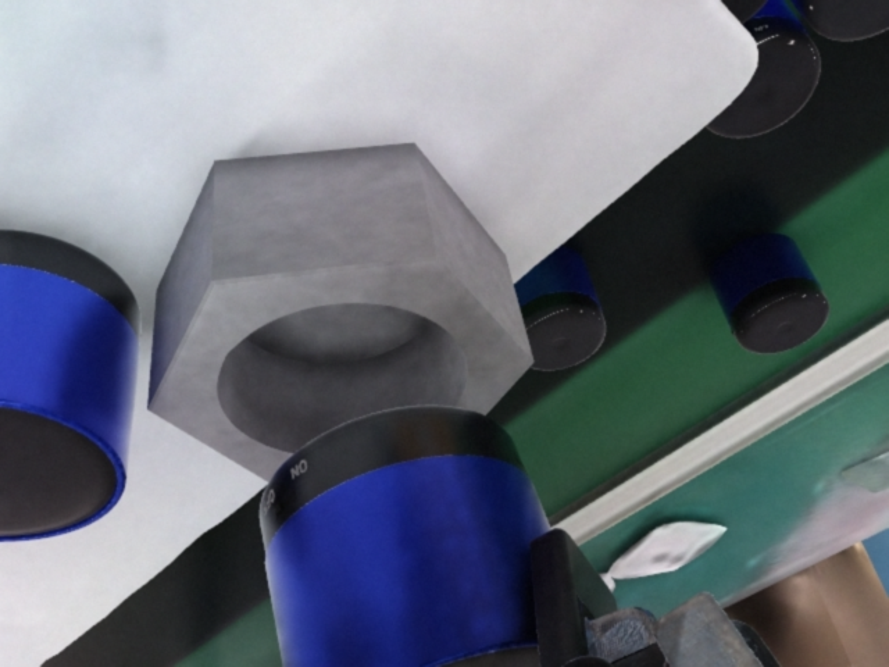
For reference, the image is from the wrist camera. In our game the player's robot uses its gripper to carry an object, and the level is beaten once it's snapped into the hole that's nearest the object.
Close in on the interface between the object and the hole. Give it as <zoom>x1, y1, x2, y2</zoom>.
<zoom>160, 147, 680, 667</zoom>
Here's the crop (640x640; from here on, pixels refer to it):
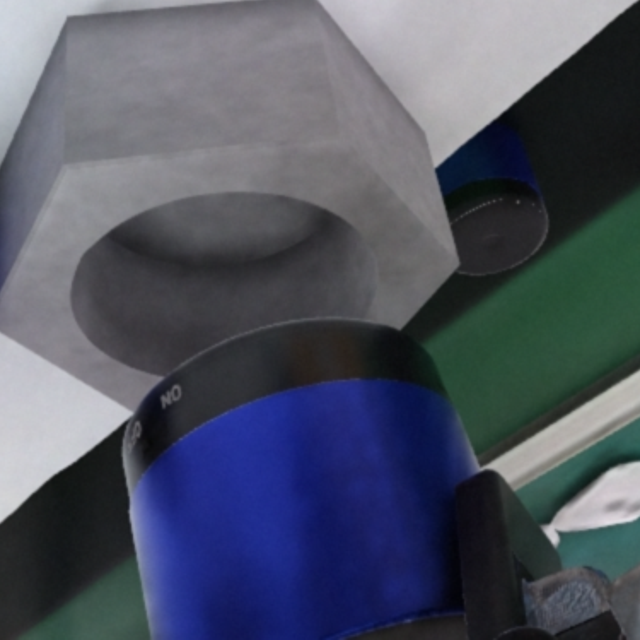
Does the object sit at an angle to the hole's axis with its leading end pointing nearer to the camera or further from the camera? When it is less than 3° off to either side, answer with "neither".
neither
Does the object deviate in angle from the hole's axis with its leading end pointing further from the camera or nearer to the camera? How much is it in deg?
1° nearer
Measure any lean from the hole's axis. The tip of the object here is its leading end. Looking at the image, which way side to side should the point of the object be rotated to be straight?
Right
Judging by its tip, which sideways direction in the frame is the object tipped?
Left
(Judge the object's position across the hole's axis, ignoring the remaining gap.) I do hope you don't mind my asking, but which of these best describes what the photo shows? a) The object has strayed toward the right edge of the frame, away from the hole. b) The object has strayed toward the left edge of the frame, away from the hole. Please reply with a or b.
a
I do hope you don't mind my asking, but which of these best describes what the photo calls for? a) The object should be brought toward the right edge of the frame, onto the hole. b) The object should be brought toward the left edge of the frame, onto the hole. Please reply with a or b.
b
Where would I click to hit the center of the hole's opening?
(226, 295)
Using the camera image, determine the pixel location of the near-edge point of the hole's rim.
(213, 192)
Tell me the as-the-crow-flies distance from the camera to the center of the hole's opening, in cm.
22.2 cm
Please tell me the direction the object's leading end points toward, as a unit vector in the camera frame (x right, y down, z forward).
[-0.28, -0.75, 0.60]
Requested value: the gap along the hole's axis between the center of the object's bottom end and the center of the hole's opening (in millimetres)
25.5
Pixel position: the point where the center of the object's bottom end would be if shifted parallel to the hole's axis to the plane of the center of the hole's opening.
(265, 290)
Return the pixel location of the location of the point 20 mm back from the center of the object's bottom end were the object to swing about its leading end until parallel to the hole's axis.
(291, 500)
